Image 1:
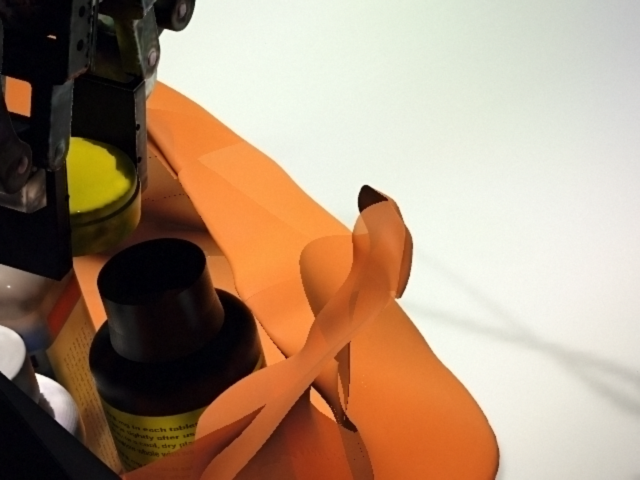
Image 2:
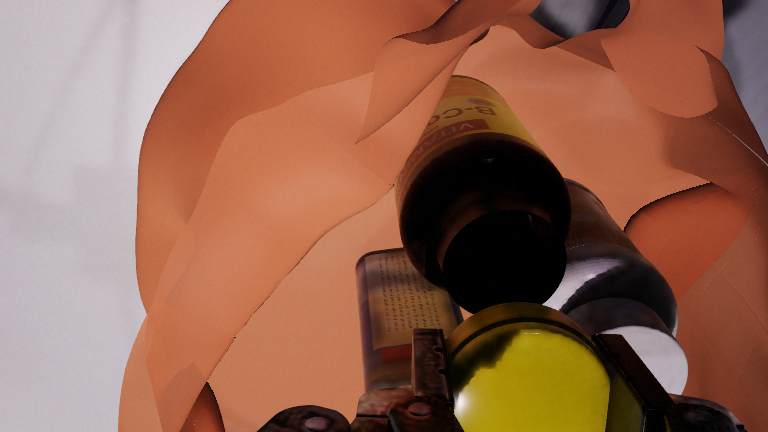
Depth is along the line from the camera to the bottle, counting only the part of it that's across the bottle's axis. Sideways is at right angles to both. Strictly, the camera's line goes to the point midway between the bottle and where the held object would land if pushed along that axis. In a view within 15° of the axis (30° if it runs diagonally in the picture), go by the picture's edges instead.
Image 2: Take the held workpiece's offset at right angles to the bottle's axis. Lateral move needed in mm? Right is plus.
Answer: 7.2 mm
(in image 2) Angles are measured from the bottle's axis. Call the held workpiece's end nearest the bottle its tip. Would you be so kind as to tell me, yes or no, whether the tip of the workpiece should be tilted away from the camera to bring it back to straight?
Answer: No
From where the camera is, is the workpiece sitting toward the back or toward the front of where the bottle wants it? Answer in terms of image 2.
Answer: back
